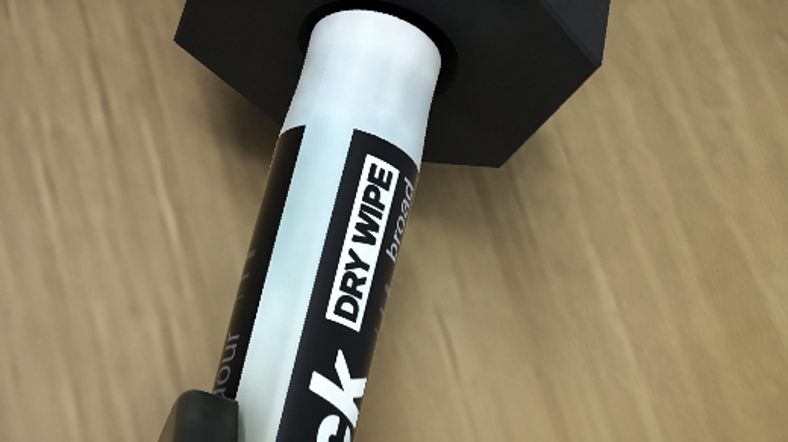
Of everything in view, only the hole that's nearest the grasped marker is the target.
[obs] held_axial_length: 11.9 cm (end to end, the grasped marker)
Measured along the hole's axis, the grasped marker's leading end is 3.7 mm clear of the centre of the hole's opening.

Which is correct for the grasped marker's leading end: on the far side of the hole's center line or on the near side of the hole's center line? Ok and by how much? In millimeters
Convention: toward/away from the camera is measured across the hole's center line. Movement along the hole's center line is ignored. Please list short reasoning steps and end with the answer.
Leading end at (376, 48), hole at (377, 55)
Gap along the axis ≈ 3.7 mm
Pushed straight in, it lands at (382, 27)
Its miss has a component of 27.5 px to the near side
Scale that way ≈ 4.32 px/mm
Offset = 27.5 / 4.32 = 6.4 mm
Final answer: 6.4 mm to the near side

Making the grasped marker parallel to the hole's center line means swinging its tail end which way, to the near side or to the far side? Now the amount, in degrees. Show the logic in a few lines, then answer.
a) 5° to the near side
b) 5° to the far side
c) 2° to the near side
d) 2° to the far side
If it were straight, the grasped marker would be seen about 53° from end-on
It's seen about 58° from end-on
Its tail end leans 58 - 53 = 5° to the far side, so its leading end points to the near side
Final answer: a

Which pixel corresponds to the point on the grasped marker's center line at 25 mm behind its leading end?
(336, 206)

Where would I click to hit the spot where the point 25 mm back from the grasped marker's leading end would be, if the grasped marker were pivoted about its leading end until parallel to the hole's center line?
(338, 199)
